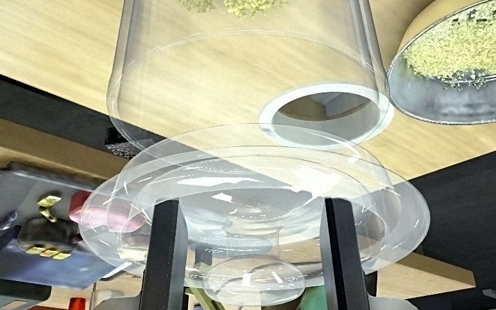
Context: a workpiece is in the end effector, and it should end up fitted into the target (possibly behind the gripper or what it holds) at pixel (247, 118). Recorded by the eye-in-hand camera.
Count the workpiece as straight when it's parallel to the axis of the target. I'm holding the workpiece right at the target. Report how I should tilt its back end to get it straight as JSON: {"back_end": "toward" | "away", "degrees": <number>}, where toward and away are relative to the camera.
{"back_end": "away", "degrees": 3}
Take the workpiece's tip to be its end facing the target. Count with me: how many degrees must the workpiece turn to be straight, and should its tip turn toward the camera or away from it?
3 degrees, toward the camera.
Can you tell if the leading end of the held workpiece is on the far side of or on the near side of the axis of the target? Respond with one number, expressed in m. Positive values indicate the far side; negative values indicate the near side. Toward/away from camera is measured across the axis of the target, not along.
-0.001
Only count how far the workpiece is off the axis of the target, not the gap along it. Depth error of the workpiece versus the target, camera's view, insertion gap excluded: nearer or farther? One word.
nearer
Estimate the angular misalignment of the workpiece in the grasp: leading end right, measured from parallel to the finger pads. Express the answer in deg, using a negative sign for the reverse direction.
0
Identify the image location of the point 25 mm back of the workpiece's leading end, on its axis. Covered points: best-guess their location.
x=253, y=280
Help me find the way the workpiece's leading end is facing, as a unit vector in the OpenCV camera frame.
[0.00, -0.83, 0.56]
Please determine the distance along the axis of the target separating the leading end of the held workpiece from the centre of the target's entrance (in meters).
0.025 m
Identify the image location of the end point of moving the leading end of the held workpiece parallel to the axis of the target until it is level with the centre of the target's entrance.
x=249, y=116
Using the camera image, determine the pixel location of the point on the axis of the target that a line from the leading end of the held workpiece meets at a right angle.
x=249, y=193
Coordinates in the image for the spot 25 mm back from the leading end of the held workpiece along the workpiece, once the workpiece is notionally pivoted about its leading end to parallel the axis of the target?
x=253, y=282
